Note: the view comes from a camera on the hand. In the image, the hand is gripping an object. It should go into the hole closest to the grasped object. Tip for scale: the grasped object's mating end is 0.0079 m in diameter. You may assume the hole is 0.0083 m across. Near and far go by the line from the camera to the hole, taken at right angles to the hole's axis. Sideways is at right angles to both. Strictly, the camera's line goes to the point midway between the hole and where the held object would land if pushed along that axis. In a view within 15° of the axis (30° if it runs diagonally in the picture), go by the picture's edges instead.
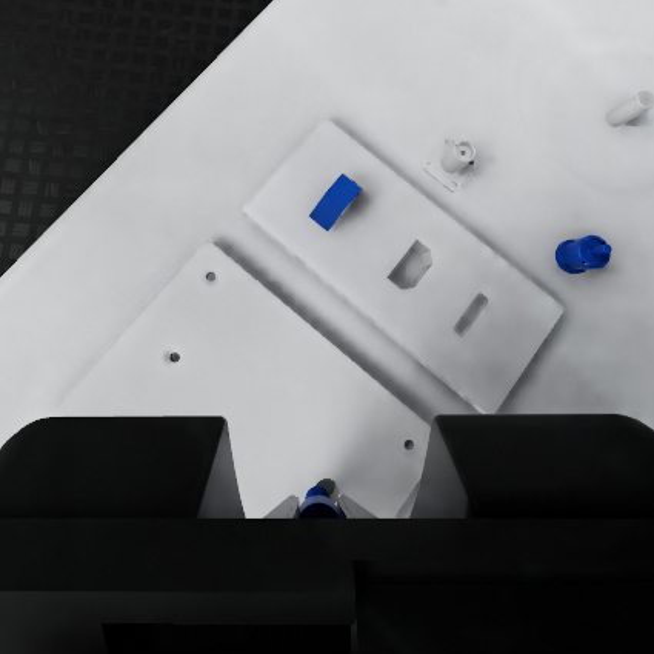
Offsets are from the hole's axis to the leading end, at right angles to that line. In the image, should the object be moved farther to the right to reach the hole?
Yes
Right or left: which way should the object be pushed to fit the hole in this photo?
It should be pushed to the right.
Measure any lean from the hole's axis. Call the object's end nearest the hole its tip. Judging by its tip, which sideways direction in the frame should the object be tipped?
Left
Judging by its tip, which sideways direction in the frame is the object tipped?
Right
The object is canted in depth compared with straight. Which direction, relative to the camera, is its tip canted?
Away from the camera
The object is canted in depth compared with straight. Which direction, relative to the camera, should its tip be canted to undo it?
Toward the camera
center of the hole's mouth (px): [326, 492]
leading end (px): [317, 498]
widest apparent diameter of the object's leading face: 27 px
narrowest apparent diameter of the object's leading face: 24 px
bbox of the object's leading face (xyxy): [305, 485, 329, 512]
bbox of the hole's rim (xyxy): [314, 478, 339, 506]
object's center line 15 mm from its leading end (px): [318, 513]
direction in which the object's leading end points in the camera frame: [0.03, 0.25, 0.97]
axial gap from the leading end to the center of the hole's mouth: 5.3 mm
